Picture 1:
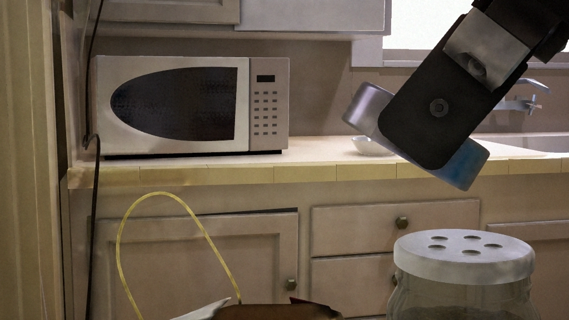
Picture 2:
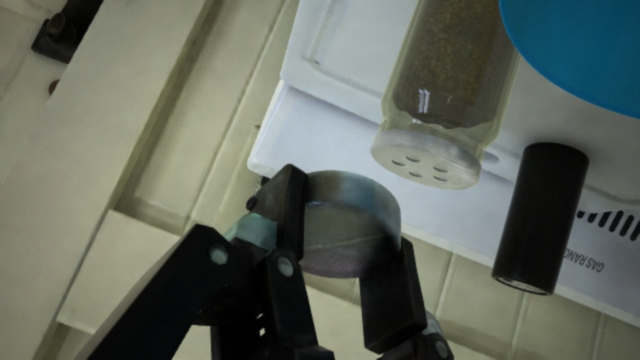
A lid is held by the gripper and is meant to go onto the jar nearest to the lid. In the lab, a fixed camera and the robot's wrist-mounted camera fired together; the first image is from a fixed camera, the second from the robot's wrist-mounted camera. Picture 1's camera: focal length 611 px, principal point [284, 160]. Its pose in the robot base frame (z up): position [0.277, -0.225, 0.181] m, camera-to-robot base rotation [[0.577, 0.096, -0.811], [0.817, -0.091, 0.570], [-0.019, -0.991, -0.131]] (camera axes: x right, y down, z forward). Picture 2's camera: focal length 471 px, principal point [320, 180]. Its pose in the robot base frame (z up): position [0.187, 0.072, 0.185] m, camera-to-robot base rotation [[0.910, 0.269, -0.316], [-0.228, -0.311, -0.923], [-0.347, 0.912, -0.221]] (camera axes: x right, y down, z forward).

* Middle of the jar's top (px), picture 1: [462, 244]
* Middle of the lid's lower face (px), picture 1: [402, 155]
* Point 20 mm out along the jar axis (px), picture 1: [463, 174]
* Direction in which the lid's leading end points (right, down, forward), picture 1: [-0.50, 0.86, 0.13]
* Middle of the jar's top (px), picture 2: [421, 169]
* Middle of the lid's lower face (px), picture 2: [336, 212]
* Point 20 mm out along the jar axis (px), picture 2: [403, 222]
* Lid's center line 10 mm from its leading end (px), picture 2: [334, 235]
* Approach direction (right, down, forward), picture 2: [0.35, -0.91, 0.22]
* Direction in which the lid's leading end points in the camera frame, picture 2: [0.11, -0.74, 0.66]
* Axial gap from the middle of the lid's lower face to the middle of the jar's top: 23.5 mm
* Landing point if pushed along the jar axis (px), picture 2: [358, 152]
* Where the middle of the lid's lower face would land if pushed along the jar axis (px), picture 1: [401, 229]
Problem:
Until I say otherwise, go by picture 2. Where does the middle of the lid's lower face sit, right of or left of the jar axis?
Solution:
Left
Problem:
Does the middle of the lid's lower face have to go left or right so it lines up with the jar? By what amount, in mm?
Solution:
Right, 22.8 mm
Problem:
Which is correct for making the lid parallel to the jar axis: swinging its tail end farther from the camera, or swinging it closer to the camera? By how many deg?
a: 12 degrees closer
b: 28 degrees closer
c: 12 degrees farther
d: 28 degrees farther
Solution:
d
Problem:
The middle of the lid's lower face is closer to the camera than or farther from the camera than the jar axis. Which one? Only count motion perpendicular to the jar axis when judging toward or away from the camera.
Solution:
Farther
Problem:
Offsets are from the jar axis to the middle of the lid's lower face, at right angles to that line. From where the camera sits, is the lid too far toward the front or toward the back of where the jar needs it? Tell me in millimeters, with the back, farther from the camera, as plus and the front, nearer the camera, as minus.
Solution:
+5.0 mm
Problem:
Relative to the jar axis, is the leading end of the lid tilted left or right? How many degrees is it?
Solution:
Left, 13 degrees
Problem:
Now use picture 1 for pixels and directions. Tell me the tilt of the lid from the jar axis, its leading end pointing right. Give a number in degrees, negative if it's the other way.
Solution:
-30
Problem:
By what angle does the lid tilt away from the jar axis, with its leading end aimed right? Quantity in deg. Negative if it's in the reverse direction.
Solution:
-30
